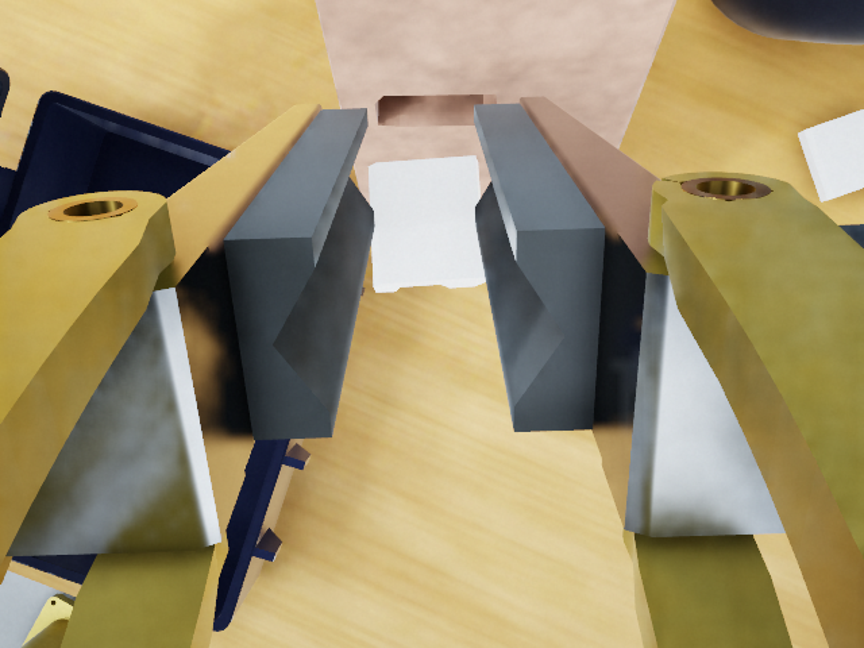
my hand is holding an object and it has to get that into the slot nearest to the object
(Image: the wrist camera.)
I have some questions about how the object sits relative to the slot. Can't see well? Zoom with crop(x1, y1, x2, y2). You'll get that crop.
crop(230, 0, 680, 450)
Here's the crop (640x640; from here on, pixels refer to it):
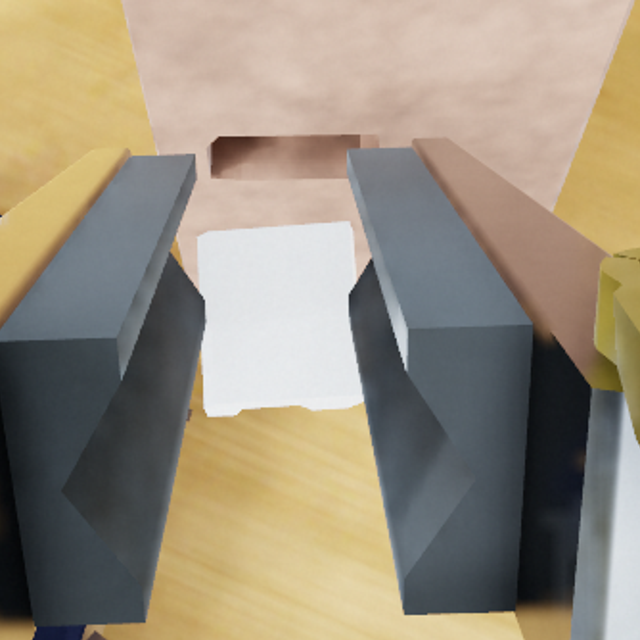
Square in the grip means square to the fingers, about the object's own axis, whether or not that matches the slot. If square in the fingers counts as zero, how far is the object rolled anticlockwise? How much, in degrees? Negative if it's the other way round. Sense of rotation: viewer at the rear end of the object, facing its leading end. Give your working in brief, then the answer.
Across its leading end, its midline runs from [198, 242] to [352, 230]
Square in the fingers, that would run from [198, 241] to [352, 231]
So it's rolled about 2° anticlockwise
=> 2
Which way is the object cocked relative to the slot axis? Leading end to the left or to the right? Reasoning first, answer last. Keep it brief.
Leading end at [275, 236]
20 mm back along its center line: [284, 390]
If it were straight, that would be at [275, 384]
The difference has a component of 8.9 px to the right
At about 8.24 px/mm, that's 8.9 / 8.24 = 1.1 mm
Its rear end leans asin(1.1 / 20) = 3° that way, so its leading end points to the left
=> left
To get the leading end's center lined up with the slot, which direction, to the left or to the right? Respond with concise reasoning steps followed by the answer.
Leading end at [275, 236], slot at [293, 158]
Gap along the axis ≈ 18.4 mm
Pushed straight in, it lands at [275, 112]
Its miss has a component of 18.2 px to the left
Scale that way ≈ 7.36 px/mm
Offset = 18.2 / 7.36 = 2.5 mm
=> right
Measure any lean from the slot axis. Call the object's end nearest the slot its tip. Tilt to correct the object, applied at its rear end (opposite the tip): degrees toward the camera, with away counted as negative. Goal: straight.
7°
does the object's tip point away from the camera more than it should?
no
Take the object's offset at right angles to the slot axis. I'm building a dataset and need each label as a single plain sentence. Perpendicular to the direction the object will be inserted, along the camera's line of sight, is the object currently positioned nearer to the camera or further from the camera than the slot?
It is positioned nearer to the camera.
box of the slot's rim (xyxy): [207, 134, 380, 180]
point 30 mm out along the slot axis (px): [294, 355]
